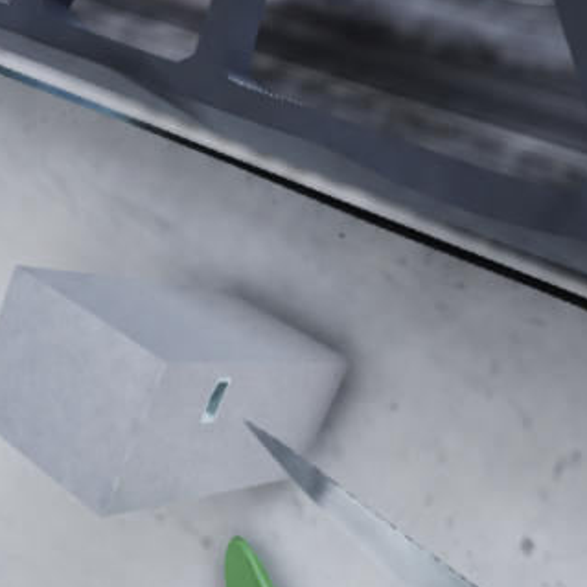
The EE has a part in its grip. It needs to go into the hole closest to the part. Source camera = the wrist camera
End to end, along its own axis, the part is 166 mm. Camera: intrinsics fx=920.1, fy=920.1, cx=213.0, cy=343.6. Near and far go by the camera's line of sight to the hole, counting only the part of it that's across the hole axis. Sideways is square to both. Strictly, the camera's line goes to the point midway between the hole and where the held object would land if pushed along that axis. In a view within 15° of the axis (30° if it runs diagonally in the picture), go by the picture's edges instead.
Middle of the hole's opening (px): (215, 400)
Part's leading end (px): (242, 418)
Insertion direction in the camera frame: [-0.73, -0.44, 0.52]
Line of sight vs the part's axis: 43 degrees
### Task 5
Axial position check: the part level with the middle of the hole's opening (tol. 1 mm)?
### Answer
No
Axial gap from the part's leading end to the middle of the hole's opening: 7.6 mm
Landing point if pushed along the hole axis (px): (215, 401)
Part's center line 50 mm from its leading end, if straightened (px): (449, 552)
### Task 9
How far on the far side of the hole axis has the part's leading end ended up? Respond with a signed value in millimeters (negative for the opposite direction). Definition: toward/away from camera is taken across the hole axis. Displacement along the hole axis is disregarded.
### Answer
0.3
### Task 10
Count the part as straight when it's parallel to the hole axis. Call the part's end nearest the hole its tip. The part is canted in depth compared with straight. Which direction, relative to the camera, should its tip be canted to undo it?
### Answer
Toward the camera
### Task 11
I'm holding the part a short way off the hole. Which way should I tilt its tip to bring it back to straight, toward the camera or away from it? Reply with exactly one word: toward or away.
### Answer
toward
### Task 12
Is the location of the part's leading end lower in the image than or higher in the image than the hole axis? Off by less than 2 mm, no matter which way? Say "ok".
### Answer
ok
